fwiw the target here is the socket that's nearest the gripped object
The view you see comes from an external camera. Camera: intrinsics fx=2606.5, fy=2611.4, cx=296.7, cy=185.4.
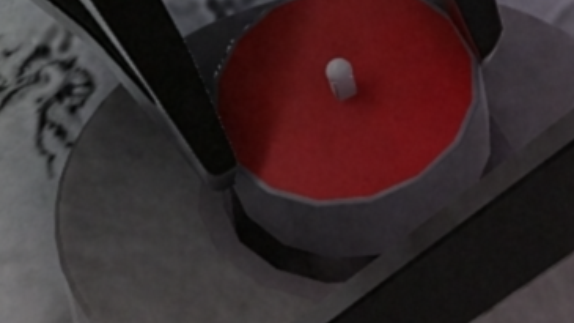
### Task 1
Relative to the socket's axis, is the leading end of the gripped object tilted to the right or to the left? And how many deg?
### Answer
5° right
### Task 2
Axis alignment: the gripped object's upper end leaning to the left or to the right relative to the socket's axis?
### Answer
Left
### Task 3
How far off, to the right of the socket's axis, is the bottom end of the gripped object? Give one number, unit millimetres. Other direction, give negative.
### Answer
+0.6
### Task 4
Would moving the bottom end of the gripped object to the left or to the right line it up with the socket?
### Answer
Left
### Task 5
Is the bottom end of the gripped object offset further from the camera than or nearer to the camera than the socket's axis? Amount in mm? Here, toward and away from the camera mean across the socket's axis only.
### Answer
1.6 mm further
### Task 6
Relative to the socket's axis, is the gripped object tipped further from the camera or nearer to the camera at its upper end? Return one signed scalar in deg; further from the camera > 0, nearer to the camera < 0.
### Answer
-12
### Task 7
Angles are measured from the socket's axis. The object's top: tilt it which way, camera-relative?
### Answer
Away from the camera.
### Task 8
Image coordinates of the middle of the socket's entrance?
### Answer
(358, 183)
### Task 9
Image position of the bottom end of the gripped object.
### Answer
(358, 144)
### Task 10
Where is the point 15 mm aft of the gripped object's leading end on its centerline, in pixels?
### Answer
(343, 85)
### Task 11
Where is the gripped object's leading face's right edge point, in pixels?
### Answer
(491, 123)
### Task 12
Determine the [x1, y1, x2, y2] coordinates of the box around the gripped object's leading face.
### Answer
[228, 36, 489, 257]
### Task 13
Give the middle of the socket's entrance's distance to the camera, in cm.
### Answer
38.0 cm
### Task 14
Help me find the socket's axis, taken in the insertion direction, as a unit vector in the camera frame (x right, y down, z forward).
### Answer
[0.09, 0.71, 0.70]
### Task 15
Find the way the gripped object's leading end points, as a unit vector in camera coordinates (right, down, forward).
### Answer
[0.16, 0.53, 0.83]
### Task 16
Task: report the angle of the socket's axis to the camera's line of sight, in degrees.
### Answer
45
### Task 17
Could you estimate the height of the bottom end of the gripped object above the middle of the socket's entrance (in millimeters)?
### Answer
6.4
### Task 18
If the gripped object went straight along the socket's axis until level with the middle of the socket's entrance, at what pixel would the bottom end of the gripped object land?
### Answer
(361, 175)
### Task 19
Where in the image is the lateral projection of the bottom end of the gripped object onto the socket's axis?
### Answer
(354, 152)
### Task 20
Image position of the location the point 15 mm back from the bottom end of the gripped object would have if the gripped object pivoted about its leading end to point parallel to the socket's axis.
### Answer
(350, 67)
